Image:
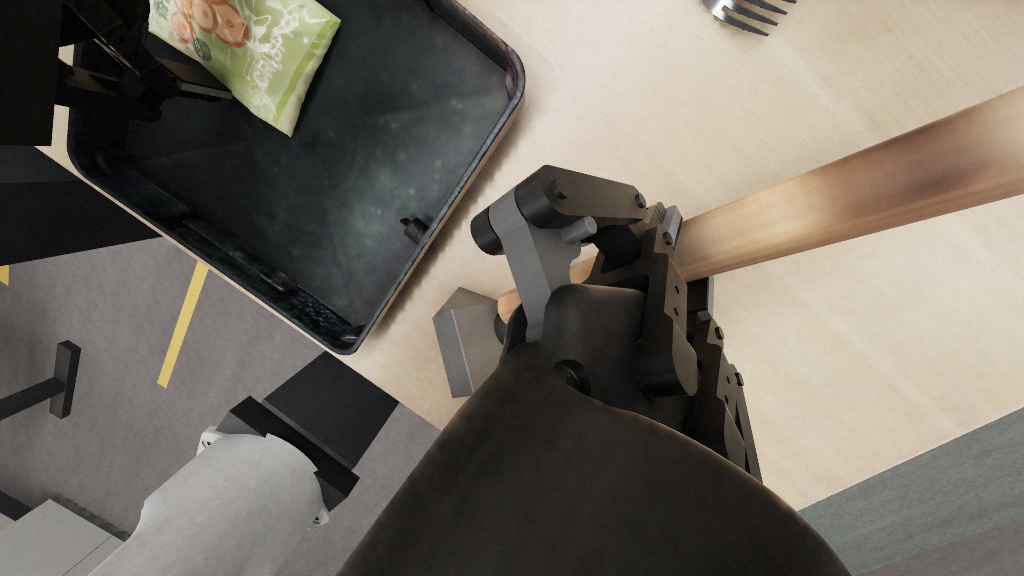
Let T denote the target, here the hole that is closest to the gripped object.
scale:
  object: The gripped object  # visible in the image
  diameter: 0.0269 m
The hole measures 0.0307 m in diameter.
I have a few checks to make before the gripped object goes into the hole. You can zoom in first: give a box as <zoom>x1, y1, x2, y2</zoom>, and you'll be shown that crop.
<zoom>450, 270, 560, 380</zoom>
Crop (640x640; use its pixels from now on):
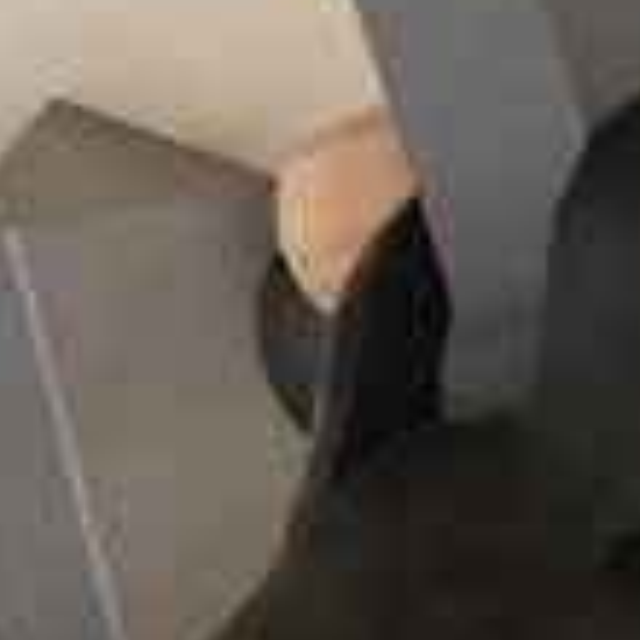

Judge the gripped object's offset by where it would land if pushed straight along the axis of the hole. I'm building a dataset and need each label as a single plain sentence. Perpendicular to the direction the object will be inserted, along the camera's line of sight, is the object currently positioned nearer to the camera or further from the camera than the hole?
It is positioned nearer to the camera.

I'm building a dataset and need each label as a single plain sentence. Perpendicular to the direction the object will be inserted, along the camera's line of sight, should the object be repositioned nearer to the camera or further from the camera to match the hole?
It should be repositioned further from the camera.

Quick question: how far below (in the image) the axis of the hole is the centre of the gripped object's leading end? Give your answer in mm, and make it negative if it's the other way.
-13

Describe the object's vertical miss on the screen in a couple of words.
Too far up

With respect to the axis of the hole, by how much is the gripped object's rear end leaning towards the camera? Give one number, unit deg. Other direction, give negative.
4

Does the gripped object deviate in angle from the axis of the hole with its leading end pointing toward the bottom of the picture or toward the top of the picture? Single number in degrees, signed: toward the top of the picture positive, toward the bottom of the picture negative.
2

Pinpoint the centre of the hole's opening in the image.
(345, 340)

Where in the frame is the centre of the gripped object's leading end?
(351, 229)

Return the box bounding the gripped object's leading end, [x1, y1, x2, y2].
[270, 130, 428, 331]

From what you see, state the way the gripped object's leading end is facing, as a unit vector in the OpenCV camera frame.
[-0.64, 0.26, 0.72]

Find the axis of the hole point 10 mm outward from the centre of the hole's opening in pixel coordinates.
(397, 323)

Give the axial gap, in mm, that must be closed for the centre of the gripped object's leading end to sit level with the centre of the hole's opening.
10 mm

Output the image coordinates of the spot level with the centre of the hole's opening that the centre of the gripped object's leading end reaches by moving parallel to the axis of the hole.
(299, 249)

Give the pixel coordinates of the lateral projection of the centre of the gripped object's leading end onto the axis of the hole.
(398, 323)
